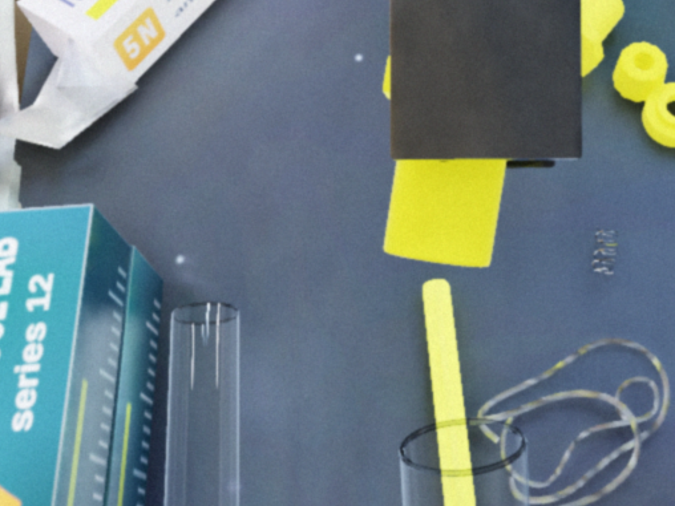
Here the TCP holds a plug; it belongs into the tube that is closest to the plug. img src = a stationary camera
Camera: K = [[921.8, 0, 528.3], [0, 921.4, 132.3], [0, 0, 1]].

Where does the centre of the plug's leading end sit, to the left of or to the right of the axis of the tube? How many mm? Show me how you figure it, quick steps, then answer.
Leading end at (436, 259), tube at (463, 443)
Gap along the axis ≈ 26.9 mm
Pushed straight in, it lands at (445, 434)
Its miss has a component of 16.9 px to the left
Scale that way ≈ 6.73 px/mm
Offset = 16.9 / 6.73 = 2.5 mm
So: left, 2.5 mm

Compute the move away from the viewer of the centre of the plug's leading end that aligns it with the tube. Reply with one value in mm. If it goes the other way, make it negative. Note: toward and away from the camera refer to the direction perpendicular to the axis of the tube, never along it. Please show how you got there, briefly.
Leading end at (436, 259), tube at (463, 443)
Gap along the axis ≈ 26.9 mm
Pushed straight in, it lands at (445, 434)
Its miss has a component of 10.5 px away from the viewer
Scale that way ≈ 2.74 px/mm
Offset = 10.5 / 2.74 = 3.8 mm
So: -3.8

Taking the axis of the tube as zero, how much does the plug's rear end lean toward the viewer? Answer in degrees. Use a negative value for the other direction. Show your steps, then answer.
If it were straight, the plug would be seen about 78° from end-on
It's seen about 86° from end-on
Its rear end leans 86 - 78 = 8° away from the viewer, so its leading end points toward the viewer
So: -8
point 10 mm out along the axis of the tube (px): (459, 377)
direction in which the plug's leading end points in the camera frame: [-0.15, 0.99, -0.09]
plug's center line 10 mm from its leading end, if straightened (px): (433, 192)
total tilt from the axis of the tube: 15°
